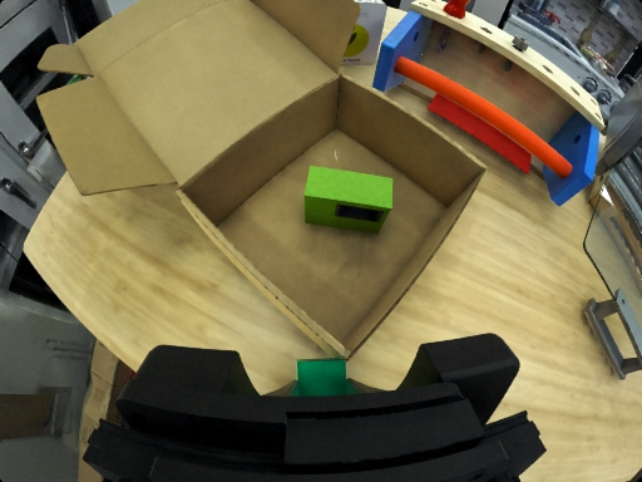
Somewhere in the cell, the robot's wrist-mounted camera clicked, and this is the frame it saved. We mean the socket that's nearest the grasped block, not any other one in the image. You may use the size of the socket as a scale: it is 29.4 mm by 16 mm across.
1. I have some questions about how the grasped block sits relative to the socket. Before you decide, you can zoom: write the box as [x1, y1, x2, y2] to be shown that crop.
[230, 170, 530, 470]
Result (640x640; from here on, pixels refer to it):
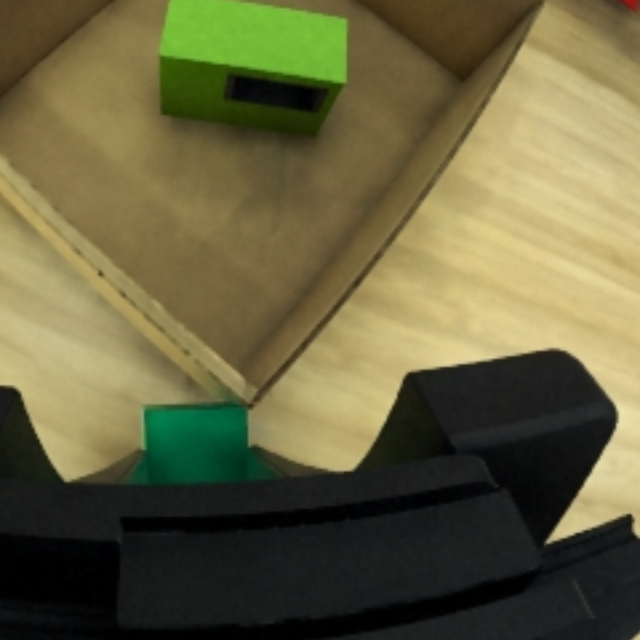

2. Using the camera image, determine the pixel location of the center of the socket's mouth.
(275, 94)

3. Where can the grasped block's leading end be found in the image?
(192, 405)

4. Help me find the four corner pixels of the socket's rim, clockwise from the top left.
(235, 76), (321, 89), (311, 110), (231, 98)

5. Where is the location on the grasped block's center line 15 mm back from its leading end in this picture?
(194, 456)

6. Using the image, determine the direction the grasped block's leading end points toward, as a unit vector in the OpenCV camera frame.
[-0.03, -0.95, 0.32]

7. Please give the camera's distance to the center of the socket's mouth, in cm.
20.4 cm

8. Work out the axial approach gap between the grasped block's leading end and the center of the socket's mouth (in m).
0.1048 m

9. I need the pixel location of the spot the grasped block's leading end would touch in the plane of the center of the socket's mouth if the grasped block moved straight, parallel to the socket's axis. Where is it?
(237, 78)

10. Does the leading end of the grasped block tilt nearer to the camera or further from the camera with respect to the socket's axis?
Nearer

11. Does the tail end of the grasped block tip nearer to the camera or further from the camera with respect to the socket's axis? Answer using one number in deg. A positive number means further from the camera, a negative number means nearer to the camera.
4

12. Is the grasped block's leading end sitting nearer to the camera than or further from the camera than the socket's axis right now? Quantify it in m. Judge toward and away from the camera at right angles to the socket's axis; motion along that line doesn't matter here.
Nearer, 0.0076 m

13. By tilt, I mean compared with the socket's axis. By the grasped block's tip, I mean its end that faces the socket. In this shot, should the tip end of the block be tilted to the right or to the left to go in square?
It should be tilted to the right.

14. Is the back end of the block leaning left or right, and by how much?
Right, 9°

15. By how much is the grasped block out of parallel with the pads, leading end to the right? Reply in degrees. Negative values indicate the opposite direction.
0

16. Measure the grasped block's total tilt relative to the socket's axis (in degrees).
10 degrees
